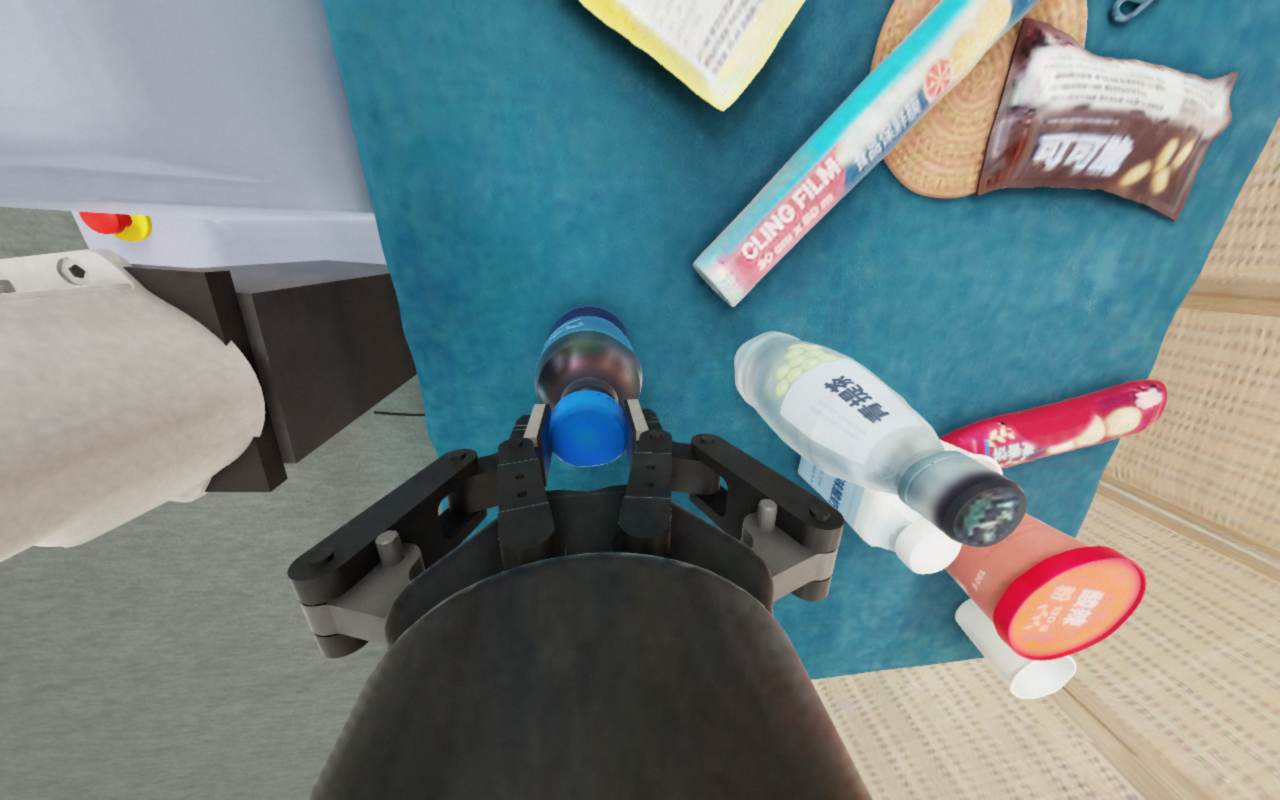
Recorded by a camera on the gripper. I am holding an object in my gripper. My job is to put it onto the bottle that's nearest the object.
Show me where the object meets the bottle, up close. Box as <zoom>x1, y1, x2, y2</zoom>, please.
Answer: <zoom>500, 340, 630, 470</zoom>
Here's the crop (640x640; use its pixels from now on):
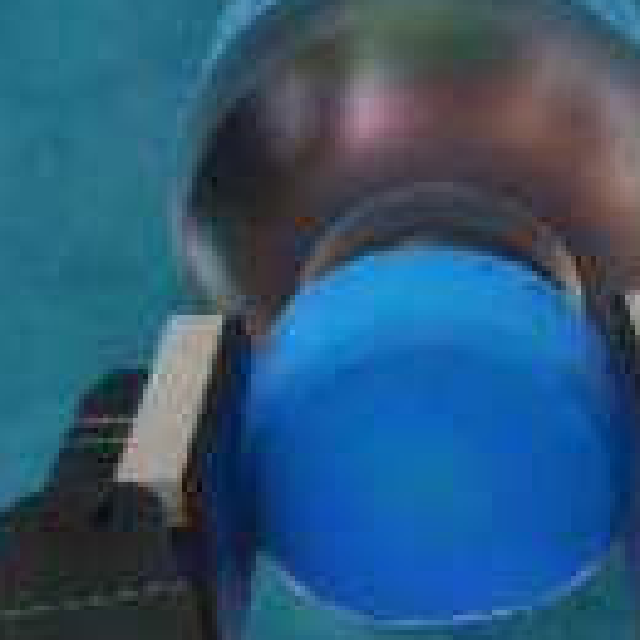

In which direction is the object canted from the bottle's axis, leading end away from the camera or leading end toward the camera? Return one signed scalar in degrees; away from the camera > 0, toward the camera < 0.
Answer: -7

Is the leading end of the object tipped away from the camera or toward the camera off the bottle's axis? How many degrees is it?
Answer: 7° toward

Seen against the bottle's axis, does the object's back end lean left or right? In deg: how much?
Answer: 1° right

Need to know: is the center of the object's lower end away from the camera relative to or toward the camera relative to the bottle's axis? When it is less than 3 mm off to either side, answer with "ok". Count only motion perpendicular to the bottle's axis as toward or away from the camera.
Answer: ok

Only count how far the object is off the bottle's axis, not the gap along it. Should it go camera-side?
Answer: Yes.

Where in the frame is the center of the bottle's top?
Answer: (438, 365)

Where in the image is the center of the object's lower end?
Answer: (434, 408)

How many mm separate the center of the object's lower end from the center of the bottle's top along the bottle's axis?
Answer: 5.8 mm

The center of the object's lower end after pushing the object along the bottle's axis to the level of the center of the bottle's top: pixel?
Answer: (434, 383)

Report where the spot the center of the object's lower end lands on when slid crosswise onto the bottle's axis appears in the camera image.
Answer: (438, 389)

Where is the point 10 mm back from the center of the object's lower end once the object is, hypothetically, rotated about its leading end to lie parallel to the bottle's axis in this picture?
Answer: (432, 455)
